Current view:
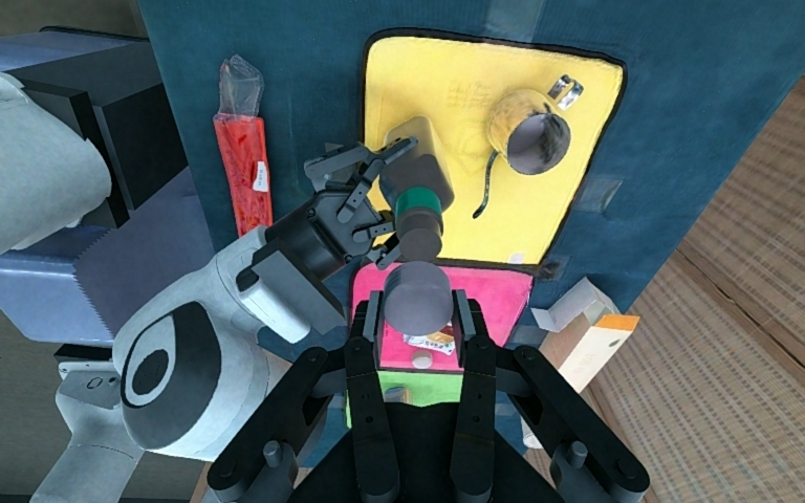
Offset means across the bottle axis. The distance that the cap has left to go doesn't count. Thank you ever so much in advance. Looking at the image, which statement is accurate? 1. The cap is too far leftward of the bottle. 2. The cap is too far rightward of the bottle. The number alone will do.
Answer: 1

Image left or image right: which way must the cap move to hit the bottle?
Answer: Image right

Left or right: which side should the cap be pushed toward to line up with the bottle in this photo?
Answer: right

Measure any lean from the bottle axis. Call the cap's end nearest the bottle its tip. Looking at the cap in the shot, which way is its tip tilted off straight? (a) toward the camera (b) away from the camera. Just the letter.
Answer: b

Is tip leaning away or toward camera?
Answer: away

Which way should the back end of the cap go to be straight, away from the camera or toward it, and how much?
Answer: Away from the camera, 7 degrees.

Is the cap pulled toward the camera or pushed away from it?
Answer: pulled

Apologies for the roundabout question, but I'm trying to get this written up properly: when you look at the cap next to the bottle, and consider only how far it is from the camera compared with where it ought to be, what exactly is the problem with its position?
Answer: It's too close to the camera

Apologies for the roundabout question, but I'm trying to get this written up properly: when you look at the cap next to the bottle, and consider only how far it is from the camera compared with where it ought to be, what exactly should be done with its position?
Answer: Move it farther from the camera
